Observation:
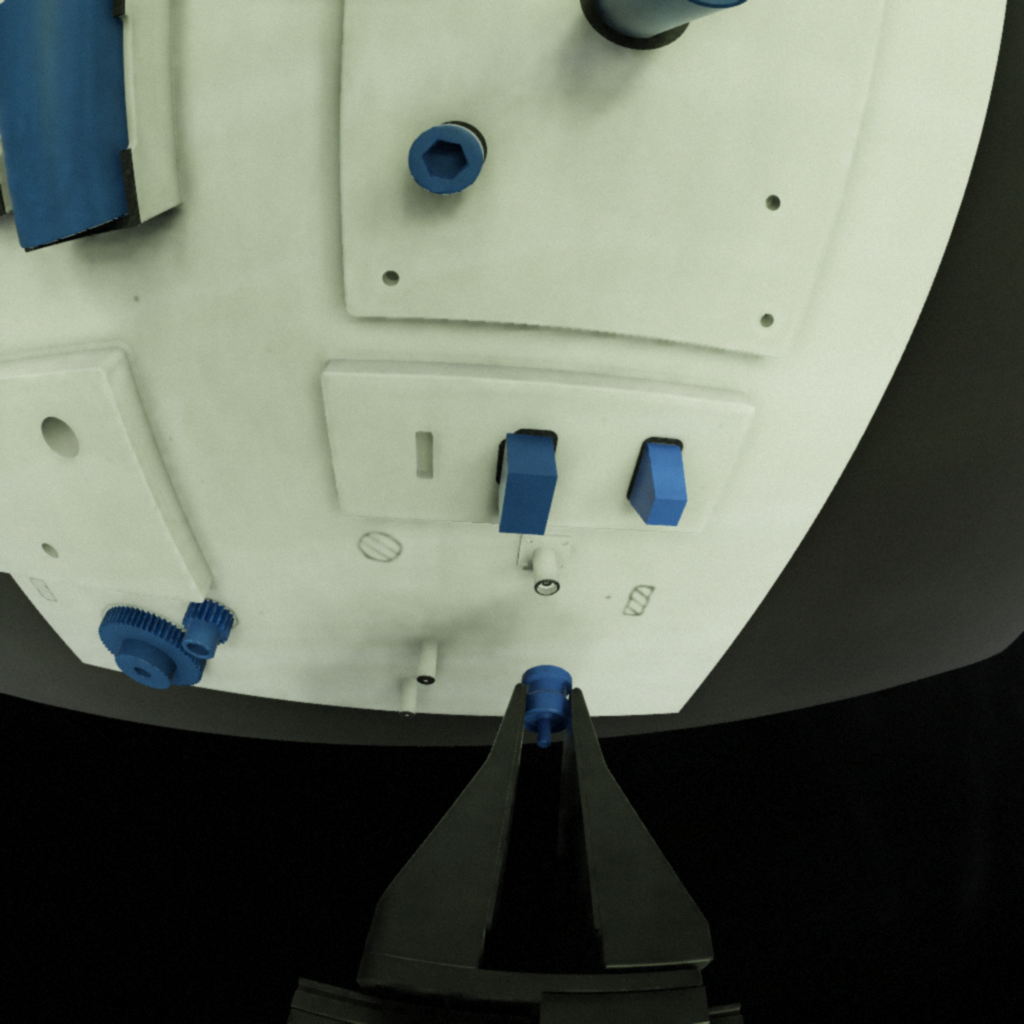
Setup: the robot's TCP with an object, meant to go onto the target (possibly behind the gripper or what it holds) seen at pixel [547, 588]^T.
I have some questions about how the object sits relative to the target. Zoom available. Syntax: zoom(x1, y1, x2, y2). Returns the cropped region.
zoom(410, 510, 700, 800)
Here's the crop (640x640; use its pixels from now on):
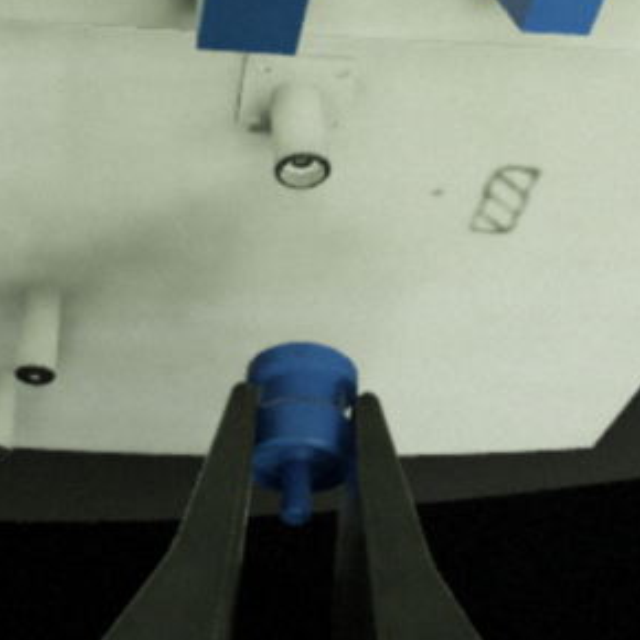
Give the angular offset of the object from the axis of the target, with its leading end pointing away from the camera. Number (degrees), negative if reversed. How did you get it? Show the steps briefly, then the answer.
If it were straight, the object would be seen about 62° from end-on
It's seen about 53° from end-on
Its back end leans 62 - 53 = 9° toward the camera, so its leading end points away from the camera
Answer: 9
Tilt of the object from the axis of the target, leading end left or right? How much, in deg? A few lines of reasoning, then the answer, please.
Leading end at (302, 373)
20 mm back along its center line: (295, 503)
If it were straight, that would be at (311, 514)
The difference has a component of 14.6 px left
At about 8.3 px/mm, that's 14.6 / 8.3 = 1.8 mm
Its back end leans asin(1.8 / 20) = 5° that way, so its leading end points right
Answer: right, 5°
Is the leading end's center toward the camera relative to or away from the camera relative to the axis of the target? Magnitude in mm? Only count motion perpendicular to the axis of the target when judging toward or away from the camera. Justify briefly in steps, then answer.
Leading end at (302, 373), target at (302, 173)
Gap along the axis ≈ 33.5 mm
Pushed straight on, it lands at (288, 172)
Its miss has a component of 1.9 px toward the camera
Scale that way ≈ 4.11 px/mm
Offset = 1.9 / 4.11 = 0.5 mm
Answer: toward, 0.5 mm
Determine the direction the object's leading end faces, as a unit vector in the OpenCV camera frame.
[0.08, -0.58, 0.81]
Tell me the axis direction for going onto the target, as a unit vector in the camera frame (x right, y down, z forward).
[-0.02, -0.69, 0.72]
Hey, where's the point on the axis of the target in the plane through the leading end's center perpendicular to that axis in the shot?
(318, 373)
